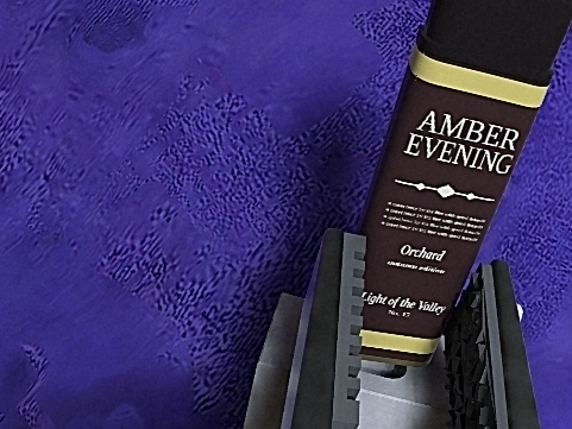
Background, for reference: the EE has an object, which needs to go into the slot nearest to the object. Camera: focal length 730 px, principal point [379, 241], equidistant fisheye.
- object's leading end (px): [377, 346]
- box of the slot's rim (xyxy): [296, 324, 407, 378]
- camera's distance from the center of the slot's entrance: 15.5 cm
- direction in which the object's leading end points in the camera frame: [-0.26, 0.78, 0.57]
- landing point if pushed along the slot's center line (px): [375, 353]

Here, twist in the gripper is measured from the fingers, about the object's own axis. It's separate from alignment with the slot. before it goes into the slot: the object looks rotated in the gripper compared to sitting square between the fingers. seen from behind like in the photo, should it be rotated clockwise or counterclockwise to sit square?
clockwise

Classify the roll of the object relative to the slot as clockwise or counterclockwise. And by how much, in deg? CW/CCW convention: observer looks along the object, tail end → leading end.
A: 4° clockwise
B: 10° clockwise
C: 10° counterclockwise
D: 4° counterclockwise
C

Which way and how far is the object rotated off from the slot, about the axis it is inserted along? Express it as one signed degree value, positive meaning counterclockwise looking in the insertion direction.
+10°

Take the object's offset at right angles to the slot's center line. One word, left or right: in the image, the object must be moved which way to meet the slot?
left

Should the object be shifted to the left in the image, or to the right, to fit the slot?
It should be shifted to the left.

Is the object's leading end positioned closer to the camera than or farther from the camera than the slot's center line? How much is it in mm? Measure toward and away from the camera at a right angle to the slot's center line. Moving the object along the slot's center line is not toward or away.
farther, 1.5 mm

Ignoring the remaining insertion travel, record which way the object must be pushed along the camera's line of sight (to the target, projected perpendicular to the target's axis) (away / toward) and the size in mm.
Toward, 1.5 mm
